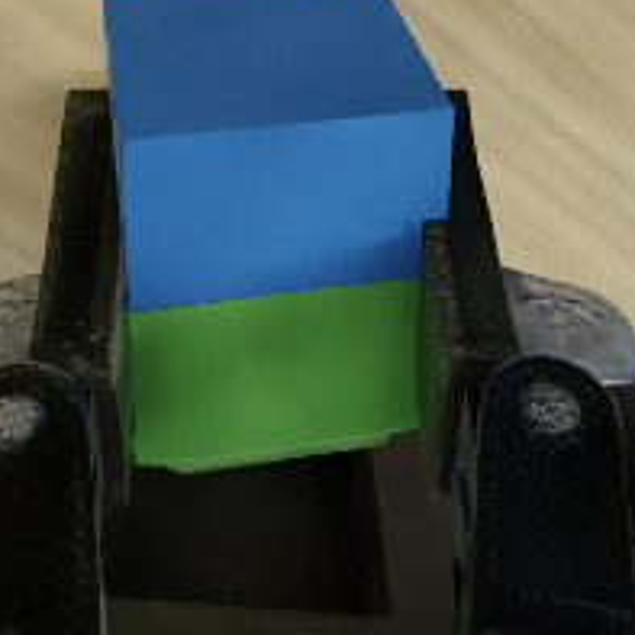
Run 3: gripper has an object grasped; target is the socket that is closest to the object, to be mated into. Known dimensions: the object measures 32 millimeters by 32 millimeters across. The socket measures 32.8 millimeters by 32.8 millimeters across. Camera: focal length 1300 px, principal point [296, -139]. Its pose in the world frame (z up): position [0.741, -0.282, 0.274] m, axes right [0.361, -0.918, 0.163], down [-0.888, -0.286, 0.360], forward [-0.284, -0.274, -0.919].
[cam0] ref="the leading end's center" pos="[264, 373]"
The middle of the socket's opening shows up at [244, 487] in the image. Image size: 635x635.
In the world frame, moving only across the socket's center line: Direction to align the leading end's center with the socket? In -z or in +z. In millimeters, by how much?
0 mm
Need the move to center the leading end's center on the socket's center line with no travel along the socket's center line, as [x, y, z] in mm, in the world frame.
[0.0, -0.2, -0.4]
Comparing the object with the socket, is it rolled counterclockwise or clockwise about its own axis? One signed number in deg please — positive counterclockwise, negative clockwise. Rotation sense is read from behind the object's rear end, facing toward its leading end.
+8.3
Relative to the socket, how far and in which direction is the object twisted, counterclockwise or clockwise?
It's twisted 8.3° counterclockwise.
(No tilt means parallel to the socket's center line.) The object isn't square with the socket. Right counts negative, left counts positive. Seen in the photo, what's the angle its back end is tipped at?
8.0°
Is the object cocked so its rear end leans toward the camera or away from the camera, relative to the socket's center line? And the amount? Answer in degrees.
toward, 1.6 degrees
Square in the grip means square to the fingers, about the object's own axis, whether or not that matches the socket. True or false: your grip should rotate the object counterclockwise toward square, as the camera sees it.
False
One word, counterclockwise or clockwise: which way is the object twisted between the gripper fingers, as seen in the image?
counterclockwise
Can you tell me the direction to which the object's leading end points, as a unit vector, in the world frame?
[-0.93, -0.36, 0.01]
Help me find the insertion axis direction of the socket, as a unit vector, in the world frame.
[-0.98, -0.22, 0.00]
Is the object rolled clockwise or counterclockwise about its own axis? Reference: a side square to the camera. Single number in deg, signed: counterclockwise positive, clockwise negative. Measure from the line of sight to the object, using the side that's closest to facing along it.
+9.4
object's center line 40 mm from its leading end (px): [263, 72]
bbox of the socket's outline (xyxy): [95, 378, 392, 617]
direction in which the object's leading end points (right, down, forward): [-0.01, 0.94, 0.35]
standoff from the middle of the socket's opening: 18 mm
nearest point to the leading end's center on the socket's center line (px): [265, 371]
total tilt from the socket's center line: 8.2 degrees
